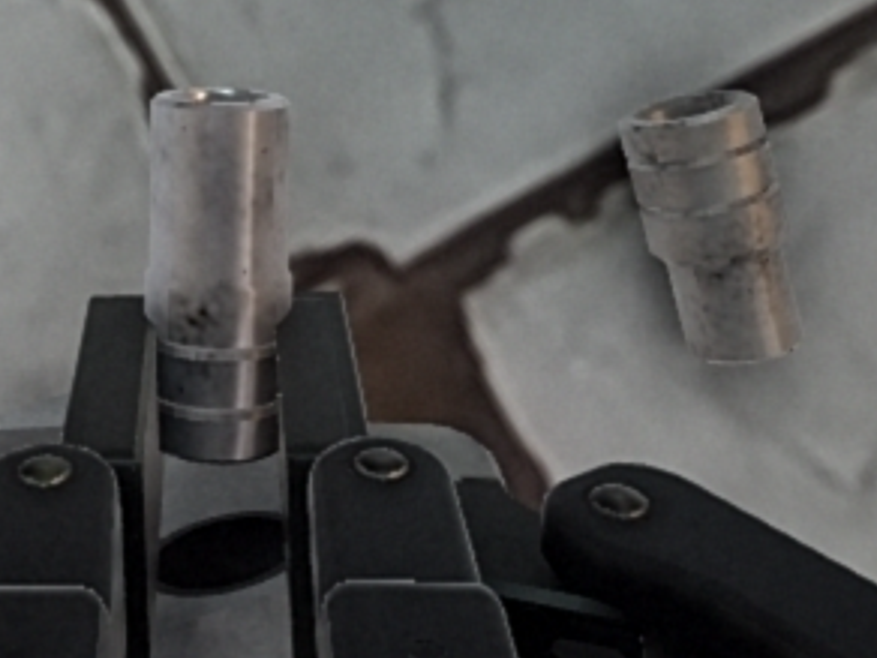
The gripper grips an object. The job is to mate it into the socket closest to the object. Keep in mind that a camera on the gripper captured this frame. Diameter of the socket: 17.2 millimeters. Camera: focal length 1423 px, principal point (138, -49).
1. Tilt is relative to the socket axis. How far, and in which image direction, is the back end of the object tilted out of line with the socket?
13° to the right

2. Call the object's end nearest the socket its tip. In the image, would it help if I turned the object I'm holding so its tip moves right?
Yes

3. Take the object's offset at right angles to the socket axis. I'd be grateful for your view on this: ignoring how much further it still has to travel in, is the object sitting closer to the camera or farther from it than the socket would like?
closer

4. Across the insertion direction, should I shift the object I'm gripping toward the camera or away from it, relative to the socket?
I should shift it away from the camera.

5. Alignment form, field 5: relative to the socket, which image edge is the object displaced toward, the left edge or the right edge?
Right edge

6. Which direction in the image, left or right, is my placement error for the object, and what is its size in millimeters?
Right, 2 mm
